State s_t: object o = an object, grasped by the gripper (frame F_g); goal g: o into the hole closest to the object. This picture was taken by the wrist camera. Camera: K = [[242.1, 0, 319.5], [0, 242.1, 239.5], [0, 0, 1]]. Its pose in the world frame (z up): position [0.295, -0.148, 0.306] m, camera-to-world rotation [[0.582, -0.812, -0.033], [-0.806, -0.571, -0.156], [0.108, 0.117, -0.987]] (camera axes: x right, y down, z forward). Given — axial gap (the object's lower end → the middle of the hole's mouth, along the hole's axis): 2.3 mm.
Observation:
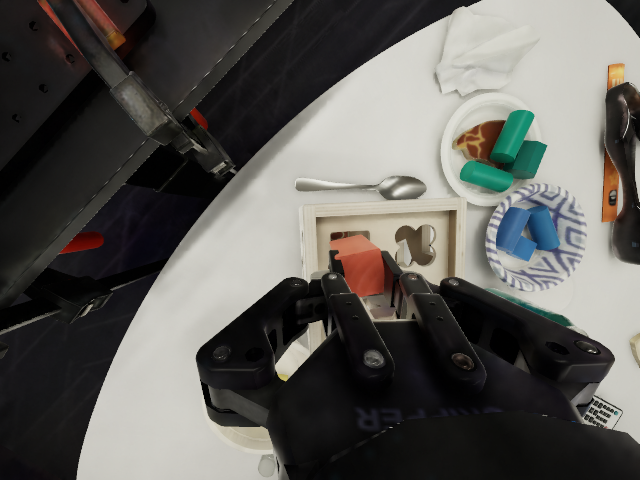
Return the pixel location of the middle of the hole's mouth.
[350, 251]
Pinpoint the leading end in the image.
[348, 253]
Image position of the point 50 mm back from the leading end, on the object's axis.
[358, 270]
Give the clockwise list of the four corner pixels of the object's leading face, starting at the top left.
[329, 241], [361, 233], [368, 265], [336, 273]
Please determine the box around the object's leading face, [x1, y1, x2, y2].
[329, 233, 368, 273]
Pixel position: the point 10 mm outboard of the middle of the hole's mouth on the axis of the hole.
[353, 253]
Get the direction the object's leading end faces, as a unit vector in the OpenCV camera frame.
[-0.01, -0.16, 0.99]
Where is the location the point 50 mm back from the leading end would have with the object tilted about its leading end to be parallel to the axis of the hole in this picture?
[365, 266]
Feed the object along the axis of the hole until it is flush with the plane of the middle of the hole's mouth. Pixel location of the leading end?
[348, 253]
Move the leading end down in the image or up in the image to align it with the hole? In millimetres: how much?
Up, 1.8 mm
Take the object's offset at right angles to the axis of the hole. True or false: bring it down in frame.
False
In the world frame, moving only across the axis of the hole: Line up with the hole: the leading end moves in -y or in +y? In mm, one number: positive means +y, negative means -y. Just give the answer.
-0.5
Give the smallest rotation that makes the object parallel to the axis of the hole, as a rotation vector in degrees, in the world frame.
[3, 5, 0]
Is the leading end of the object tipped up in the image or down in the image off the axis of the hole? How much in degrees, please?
Up, 3°
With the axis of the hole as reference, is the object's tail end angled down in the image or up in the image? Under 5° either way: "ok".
ok
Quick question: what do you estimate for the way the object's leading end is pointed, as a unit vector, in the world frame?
[0.09, -0.05, -0.99]
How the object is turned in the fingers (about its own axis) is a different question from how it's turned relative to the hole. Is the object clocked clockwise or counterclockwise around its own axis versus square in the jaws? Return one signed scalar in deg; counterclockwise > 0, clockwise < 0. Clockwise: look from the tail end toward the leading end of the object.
13
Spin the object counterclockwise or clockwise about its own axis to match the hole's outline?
Clockwise
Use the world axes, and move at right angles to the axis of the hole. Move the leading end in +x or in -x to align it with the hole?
+x
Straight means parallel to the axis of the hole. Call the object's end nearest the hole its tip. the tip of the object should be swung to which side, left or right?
left
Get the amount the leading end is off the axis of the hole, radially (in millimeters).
2.6 mm
